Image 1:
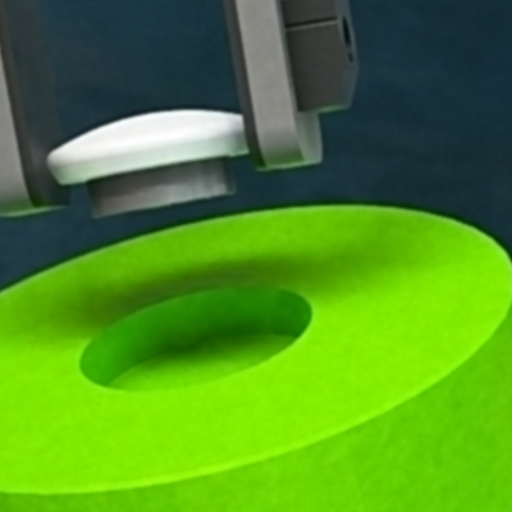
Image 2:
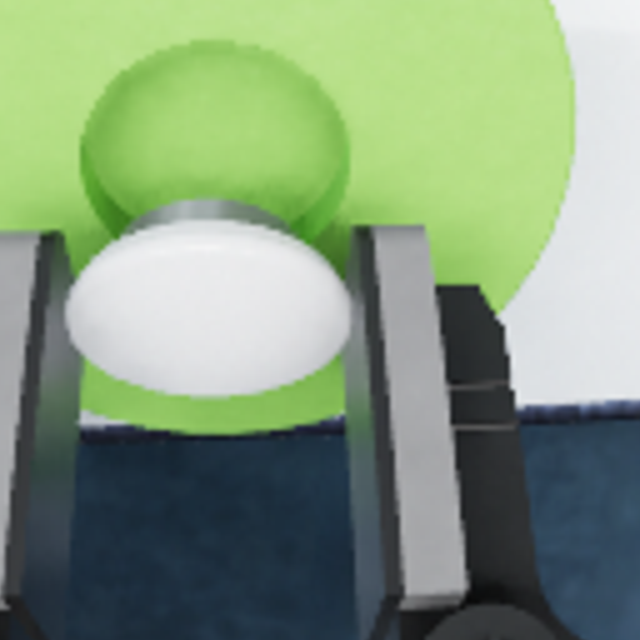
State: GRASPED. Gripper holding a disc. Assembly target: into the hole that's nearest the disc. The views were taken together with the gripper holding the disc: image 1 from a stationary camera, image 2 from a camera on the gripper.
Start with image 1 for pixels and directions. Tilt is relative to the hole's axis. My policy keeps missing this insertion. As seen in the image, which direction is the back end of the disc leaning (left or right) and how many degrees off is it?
Right, 4 degrees
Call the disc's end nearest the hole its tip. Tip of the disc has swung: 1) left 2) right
1
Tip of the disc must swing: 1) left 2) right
2
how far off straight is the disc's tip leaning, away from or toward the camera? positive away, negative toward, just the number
-21°
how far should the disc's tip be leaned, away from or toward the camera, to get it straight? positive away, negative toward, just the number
+21°
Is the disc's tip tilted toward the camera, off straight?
Yes.
